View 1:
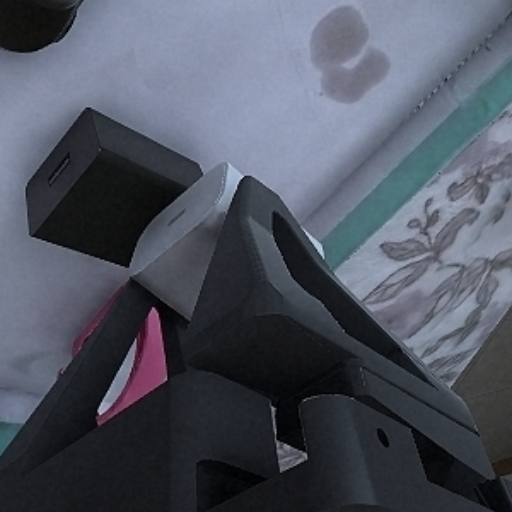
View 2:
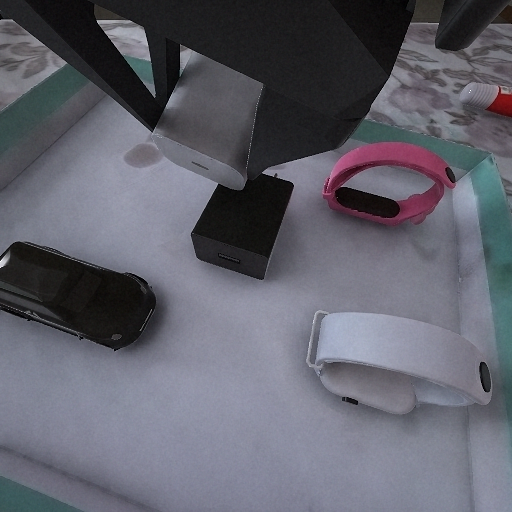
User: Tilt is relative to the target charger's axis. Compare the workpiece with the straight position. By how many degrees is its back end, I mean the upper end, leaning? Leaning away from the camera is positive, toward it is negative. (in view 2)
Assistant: -25°

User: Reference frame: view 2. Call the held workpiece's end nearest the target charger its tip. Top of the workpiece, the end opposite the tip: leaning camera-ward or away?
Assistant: Camera-ward

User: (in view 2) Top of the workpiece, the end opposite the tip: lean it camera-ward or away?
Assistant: Away

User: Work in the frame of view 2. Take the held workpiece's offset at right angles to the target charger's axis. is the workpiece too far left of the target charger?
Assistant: yes

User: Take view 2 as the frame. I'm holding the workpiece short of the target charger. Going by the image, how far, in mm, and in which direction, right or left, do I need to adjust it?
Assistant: 13.3 mm, right

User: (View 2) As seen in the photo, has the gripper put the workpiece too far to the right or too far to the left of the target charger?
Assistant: It has put it too far to the left.

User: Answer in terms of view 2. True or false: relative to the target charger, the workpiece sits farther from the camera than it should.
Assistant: True

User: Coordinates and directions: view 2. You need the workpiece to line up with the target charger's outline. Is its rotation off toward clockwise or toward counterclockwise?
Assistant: It's off toward clockwise.
